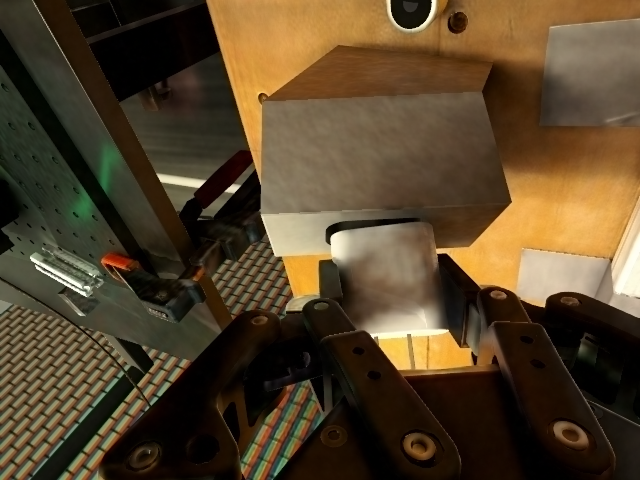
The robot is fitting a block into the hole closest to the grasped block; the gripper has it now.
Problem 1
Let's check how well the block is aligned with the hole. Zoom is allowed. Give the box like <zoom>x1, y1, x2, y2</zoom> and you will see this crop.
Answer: <zoom>270, 170, 490, 390</zoom>
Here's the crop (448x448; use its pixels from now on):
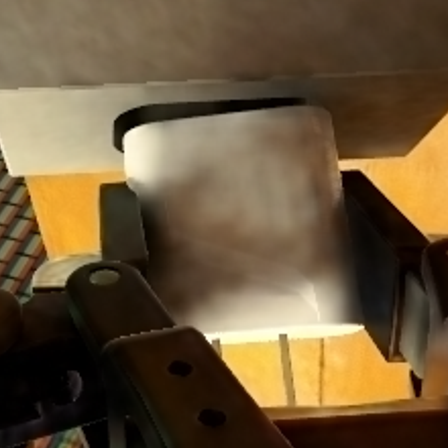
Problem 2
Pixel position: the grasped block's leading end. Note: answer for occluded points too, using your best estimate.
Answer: [225, 135]
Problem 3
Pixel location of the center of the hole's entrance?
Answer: [215, 129]
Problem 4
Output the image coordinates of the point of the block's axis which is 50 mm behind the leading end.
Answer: [254, 383]
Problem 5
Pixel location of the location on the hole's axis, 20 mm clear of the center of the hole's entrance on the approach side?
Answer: [225, 220]
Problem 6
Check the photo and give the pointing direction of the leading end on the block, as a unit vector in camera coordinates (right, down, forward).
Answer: [-0.06, -0.95, 0.32]
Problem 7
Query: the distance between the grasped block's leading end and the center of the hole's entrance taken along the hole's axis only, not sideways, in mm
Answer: 1.5 mm
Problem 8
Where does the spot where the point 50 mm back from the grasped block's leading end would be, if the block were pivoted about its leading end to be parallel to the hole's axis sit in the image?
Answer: [255, 382]
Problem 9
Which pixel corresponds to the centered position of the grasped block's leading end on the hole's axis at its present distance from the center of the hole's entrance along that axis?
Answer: [215, 135]
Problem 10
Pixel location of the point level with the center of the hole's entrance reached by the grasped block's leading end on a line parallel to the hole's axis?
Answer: [224, 128]
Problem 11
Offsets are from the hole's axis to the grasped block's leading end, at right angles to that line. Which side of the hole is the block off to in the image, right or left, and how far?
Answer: Right, 2.1 mm
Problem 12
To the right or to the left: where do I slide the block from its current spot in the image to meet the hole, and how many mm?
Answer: To the left, 2.1 mm
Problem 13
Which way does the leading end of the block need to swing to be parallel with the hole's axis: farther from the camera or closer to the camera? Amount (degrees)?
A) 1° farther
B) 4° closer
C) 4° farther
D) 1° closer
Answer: C
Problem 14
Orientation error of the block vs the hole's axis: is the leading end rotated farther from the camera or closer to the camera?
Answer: Closer
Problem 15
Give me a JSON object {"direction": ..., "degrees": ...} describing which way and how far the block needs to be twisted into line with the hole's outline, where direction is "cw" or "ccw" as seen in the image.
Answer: {"direction": "cw", "degrees": 10}
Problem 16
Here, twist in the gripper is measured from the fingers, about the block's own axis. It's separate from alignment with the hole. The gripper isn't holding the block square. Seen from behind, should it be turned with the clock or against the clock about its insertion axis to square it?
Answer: It should be turned with the clock.
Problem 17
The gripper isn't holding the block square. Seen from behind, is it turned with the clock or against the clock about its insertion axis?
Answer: It's turned against the clock.
